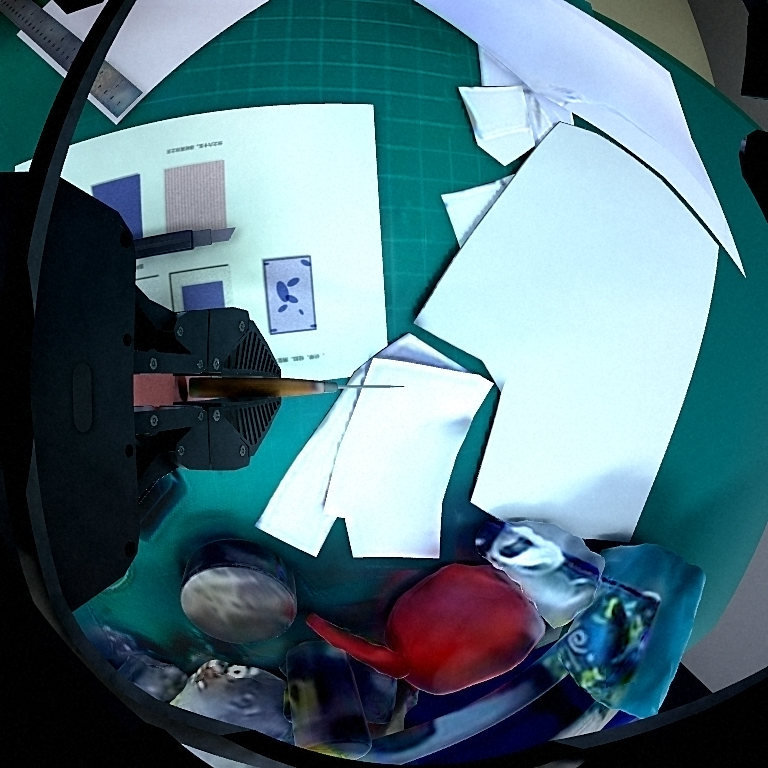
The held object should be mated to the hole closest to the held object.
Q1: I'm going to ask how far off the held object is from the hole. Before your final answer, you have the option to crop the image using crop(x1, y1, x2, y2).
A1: crop(170, 330, 290, 450)
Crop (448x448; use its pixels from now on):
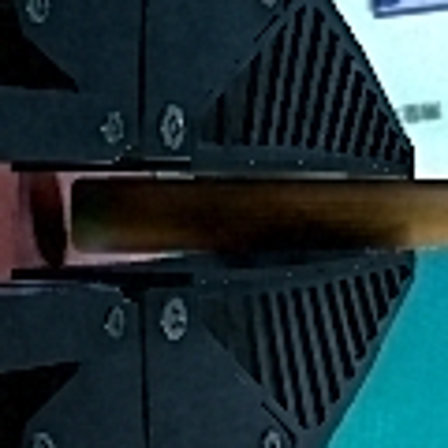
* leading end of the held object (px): [70, 215]
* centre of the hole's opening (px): [48, 213]
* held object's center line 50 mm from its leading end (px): [401, 214]
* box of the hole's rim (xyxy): [30, 157, 65, 270]
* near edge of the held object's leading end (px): [68, 217]
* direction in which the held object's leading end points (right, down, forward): [-0.90, 0.00, -0.43]
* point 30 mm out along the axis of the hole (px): [243, 185]
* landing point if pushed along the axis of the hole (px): [49, 218]
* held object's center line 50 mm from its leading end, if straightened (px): [403, 168]
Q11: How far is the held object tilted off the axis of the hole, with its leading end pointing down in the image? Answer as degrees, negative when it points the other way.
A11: -8
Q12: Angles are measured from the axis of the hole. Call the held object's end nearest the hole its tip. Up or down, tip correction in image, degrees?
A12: Down 8°
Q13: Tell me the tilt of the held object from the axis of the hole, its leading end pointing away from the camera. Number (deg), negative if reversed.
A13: -13
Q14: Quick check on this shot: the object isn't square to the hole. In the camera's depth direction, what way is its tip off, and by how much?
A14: Toward the camera, 13°
